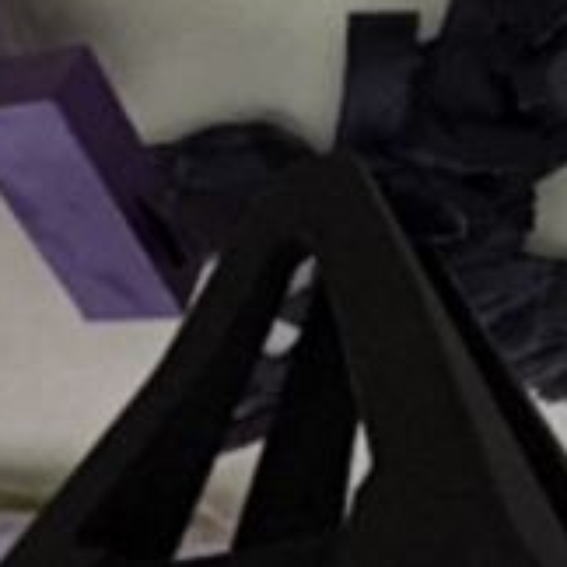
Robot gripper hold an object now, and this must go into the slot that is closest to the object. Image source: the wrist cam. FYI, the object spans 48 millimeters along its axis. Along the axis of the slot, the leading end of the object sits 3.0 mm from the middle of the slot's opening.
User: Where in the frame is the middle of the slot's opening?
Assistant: (161, 229)

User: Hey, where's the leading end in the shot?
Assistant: (178, 227)

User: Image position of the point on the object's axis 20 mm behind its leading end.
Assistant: (280, 220)

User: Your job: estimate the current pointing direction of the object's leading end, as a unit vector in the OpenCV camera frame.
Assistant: [-0.83, 0.14, 0.55]

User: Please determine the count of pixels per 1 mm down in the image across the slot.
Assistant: 6.2

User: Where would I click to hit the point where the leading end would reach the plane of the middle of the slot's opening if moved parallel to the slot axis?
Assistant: (162, 229)

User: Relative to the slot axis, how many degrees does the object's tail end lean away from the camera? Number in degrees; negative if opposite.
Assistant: -10.2

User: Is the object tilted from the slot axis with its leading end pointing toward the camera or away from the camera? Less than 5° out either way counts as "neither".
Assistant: away
